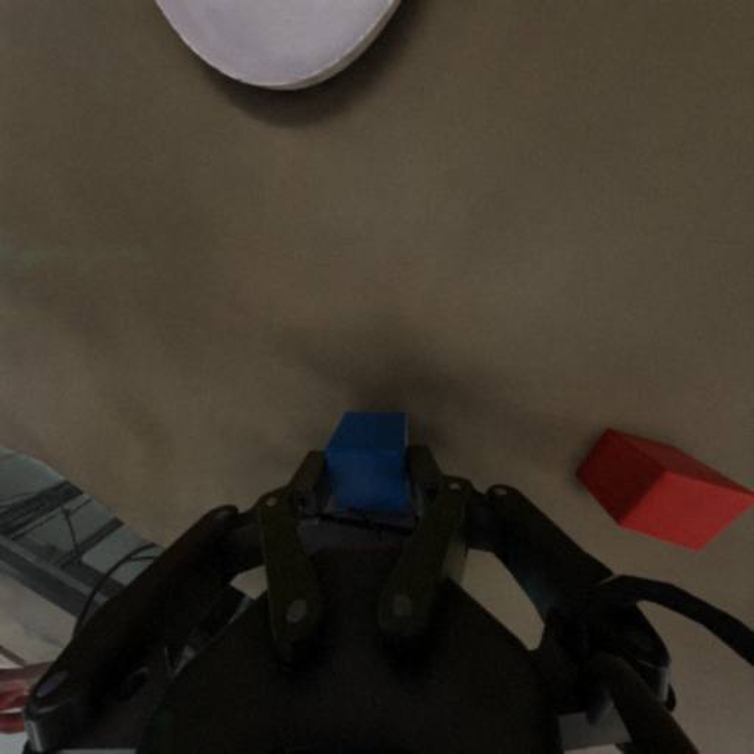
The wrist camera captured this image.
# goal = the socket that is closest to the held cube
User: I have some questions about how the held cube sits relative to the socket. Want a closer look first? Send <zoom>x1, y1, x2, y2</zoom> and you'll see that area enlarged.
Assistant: <zoom>290, 400, 470, 580</zoom>
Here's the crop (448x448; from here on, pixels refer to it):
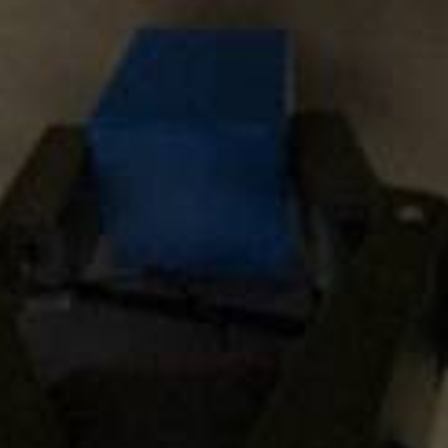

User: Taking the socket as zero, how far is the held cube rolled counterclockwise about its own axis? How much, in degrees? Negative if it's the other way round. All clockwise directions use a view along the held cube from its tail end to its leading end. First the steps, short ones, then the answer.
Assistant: Across its leading end, its midline runs from (136, 200) to (291, 211)
Matched to the socket, that would run from (137, 198) to (291, 214)
So it's rolled about 3° counterclockwise
Final answer: +3

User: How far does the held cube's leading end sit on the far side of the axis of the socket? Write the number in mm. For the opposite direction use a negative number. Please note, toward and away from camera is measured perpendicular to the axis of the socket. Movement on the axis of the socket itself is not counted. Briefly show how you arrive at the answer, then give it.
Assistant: Leading end at (212, 205), socket at (214, 209)
Gap along the axis ≈ 3.4 mm
Pushed straight in, it lands at (212, 214)
Its miss has a component of 5.0 px toward the camera
Scale that way ≈ 2.48 px/mm
Offset = 5.0 / 2.48 = 2.0 mm
Final answer: -2.0

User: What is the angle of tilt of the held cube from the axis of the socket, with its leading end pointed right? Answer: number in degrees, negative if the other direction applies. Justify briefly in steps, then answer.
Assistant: Leading end at (212, 205)
30 mm back along its center line: (204, 125)
If it were straight, that would be at (207, 123)
The difference has a component of 2.6 px left
At about 3.44 px/mm, that's 2.6 / 3.44 = 0.8 mm
Its tail end leans asin(0.8 / 30) = 2° that way, so its leading end points right
Final answer: +2

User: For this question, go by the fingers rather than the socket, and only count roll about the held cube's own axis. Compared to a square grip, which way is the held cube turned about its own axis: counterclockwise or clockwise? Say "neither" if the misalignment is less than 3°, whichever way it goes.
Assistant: clockwise

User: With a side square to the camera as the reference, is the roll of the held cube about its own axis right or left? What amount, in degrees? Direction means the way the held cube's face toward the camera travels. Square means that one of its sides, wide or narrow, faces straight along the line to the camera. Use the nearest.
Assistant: left, 14°

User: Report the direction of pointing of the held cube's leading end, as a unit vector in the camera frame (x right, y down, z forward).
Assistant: [0.07, 0.94, 0.34]

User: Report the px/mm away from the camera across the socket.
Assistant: 2.4
